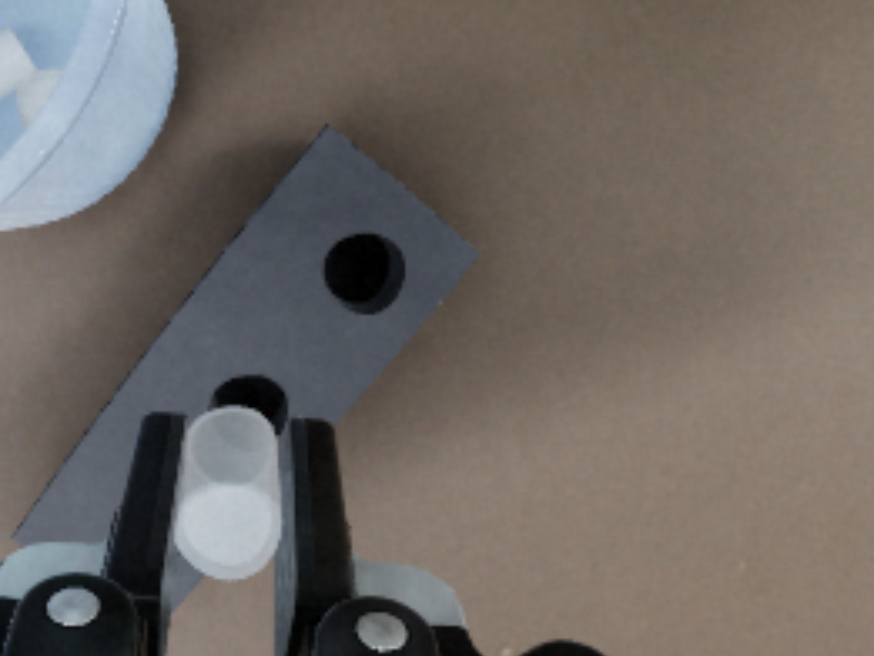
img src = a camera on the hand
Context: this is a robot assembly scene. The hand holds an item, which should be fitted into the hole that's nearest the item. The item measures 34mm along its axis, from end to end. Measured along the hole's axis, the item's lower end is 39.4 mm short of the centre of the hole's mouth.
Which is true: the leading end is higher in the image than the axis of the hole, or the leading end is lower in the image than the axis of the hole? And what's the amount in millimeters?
higher, 4 mm

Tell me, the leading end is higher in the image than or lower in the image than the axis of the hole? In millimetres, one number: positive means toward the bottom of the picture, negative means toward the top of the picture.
-4

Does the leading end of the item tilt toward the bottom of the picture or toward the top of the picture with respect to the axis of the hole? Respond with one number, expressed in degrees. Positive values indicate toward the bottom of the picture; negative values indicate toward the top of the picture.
0

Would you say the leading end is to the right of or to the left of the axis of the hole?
left

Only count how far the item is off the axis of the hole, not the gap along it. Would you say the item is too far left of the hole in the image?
Yes

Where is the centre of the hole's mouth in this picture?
(249, 412)

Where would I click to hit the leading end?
(231, 449)

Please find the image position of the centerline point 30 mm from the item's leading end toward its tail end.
(227, 518)

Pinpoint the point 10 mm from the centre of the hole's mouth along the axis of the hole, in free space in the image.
(248, 425)

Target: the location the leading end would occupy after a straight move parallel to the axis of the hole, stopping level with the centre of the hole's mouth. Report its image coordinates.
(237, 394)
